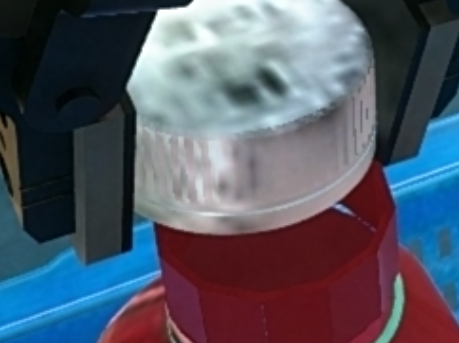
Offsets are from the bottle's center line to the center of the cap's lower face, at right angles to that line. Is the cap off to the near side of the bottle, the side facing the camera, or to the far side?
far
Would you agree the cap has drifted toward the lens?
No
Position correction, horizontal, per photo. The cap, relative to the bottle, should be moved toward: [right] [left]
Right
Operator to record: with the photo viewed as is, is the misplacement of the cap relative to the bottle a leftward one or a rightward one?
Leftward
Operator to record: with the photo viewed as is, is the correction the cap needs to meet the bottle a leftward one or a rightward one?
Rightward
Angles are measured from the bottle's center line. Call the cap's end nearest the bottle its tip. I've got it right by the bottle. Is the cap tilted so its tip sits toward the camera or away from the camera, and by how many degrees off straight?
Tip toward the camera, 2°
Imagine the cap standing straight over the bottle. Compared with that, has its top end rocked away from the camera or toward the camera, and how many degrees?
Away from the camera, 2 degrees.
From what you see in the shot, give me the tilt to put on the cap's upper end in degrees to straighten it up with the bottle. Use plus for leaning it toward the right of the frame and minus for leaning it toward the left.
-3°
